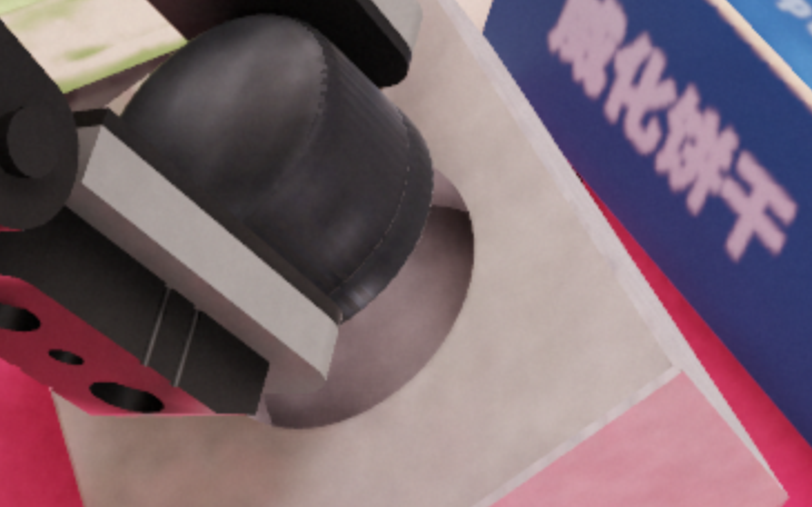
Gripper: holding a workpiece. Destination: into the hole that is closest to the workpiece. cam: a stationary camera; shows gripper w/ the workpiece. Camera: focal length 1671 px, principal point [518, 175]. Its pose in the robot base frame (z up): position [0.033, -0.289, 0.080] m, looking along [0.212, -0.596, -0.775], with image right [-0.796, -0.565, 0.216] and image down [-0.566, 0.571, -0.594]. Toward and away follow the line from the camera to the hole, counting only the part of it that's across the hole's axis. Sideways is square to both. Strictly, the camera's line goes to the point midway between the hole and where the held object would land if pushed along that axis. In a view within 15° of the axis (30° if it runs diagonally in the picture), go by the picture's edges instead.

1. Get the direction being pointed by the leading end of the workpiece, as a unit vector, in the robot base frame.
[-0.52, -0.40, -0.75]
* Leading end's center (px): [316, 224]
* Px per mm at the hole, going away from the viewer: 6.9
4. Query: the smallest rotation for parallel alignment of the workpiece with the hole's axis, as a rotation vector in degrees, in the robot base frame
[1, -3, 1]
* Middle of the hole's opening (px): [335, 286]
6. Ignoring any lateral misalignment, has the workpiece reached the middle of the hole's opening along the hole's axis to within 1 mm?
No
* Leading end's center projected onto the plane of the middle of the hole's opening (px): [357, 263]
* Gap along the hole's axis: 8 mm
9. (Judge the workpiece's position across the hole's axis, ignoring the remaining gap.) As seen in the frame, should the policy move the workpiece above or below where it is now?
Below
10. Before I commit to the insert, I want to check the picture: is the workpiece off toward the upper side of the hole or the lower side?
It's off toward the upper side in the picture.
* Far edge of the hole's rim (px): [259, 213]
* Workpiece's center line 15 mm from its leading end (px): [226, 146]
